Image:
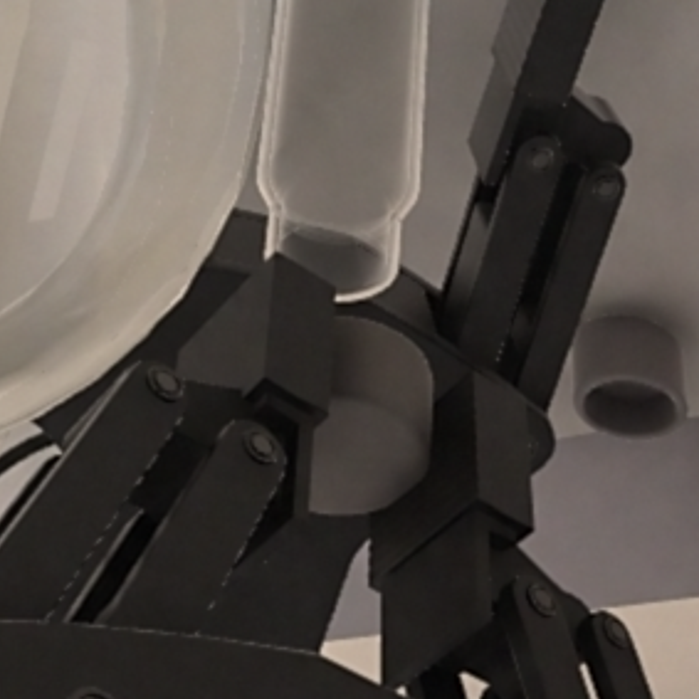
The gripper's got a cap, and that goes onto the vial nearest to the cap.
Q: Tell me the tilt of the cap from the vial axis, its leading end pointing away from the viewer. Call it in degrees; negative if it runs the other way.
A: +11.6
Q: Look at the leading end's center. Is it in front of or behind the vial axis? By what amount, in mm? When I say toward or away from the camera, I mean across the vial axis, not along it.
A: 5.0 mm in front
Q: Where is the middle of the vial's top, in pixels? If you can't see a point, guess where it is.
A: [330, 271]
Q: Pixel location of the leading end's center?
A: [341, 377]
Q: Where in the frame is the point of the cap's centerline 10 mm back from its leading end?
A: [335, 444]
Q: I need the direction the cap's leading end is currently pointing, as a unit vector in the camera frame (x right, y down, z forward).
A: [0.06, -0.73, 0.68]
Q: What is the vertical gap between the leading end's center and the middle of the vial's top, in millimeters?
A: 18.1
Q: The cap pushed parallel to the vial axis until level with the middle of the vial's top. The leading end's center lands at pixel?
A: [351, 248]
